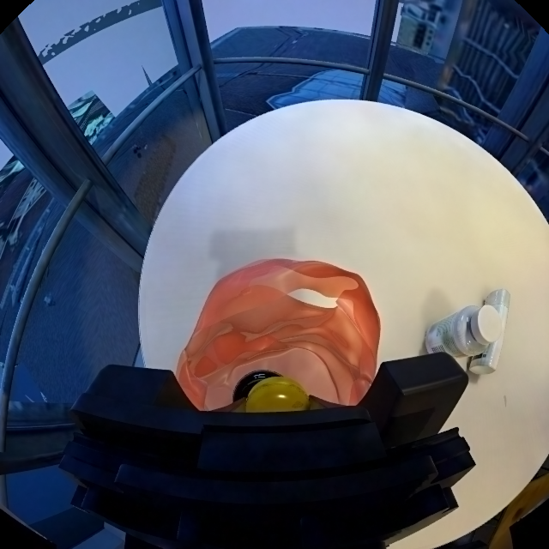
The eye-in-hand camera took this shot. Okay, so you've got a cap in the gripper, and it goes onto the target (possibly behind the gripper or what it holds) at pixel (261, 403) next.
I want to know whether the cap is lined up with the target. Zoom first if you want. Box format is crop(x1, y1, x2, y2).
crop(200, 330, 320, 450)
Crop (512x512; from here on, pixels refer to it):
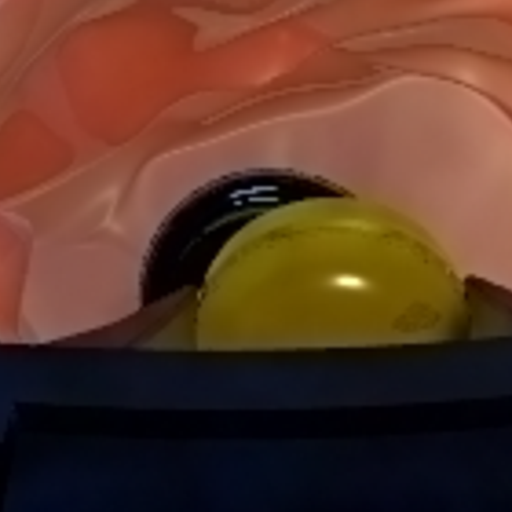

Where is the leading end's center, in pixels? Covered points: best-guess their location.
[332, 318]

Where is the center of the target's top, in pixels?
[261, 310]

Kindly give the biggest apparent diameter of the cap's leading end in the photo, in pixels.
266 px

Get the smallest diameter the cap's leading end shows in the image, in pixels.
228 px

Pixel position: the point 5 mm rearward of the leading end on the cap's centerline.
[333, 332]

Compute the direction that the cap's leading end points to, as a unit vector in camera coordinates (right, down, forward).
[0.00, 0.07, 1.00]

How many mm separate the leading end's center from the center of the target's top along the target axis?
Unclear when looking along the axis: probably 3 to 22 mm. A side view would settle it.

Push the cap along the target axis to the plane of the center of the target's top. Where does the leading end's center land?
[333, 310]

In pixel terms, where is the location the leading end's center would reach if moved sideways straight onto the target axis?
[255, 318]

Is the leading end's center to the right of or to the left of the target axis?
Right

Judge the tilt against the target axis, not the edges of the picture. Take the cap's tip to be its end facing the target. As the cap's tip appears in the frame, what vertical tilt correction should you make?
Tip tilted down

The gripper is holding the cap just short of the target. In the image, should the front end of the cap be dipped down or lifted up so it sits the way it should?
down
